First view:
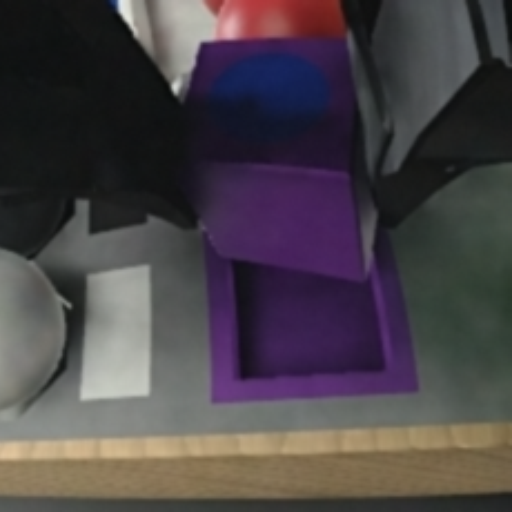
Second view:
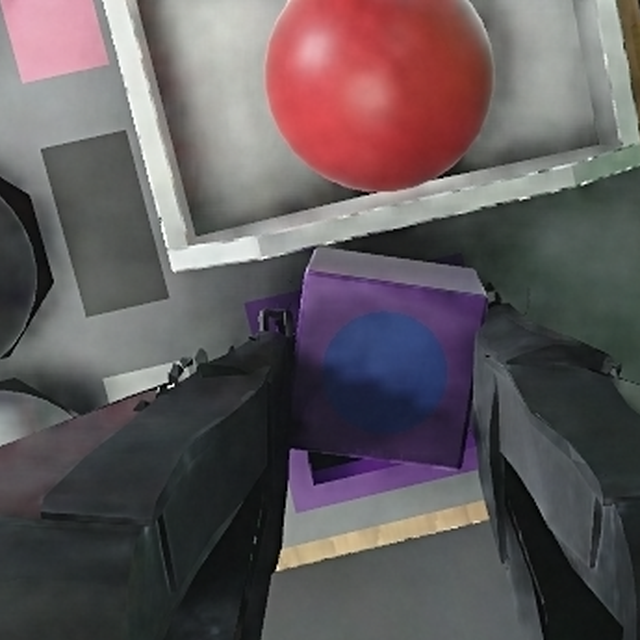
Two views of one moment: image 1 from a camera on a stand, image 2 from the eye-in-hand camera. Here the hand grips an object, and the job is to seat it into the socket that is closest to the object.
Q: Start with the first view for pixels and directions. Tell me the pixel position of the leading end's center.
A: (304, 204)

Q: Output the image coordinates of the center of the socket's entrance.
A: (305, 298)

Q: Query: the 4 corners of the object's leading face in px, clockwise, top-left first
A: (248, 142), (383, 154), (366, 285), (218, 258)

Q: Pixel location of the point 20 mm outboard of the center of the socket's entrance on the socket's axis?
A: (294, 220)

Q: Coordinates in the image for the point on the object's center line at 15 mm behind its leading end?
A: (281, 134)

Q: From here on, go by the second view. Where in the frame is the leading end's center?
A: (385, 337)

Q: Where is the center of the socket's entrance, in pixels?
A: (377, 385)

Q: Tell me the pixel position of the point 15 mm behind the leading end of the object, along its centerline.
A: (384, 360)

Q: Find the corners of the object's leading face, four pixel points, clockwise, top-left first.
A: (315, 245), (477, 268), (453, 425), (294, 404)

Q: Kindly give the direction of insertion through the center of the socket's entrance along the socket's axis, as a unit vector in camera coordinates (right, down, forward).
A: [-0.10, -0.18, 0.98]

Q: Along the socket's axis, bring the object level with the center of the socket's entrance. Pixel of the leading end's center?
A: (379, 324)

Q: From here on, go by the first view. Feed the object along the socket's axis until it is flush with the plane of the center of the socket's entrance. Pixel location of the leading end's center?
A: (310, 249)

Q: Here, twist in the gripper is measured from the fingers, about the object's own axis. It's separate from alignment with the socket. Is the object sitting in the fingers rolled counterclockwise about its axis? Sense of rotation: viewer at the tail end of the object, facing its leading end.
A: no

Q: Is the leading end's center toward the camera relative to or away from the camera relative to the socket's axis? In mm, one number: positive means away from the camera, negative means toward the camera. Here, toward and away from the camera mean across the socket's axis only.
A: 8.7

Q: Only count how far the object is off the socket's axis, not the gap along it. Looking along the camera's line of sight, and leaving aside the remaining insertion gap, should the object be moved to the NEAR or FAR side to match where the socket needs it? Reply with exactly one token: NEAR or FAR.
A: NEAR

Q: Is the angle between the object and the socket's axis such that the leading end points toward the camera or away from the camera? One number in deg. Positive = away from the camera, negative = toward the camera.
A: 1

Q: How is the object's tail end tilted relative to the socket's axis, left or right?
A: left

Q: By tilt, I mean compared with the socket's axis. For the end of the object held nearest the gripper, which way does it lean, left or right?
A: left

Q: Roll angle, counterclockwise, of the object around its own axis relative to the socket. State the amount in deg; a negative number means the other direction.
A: -20

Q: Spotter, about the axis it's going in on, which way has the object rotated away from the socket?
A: Clockwise
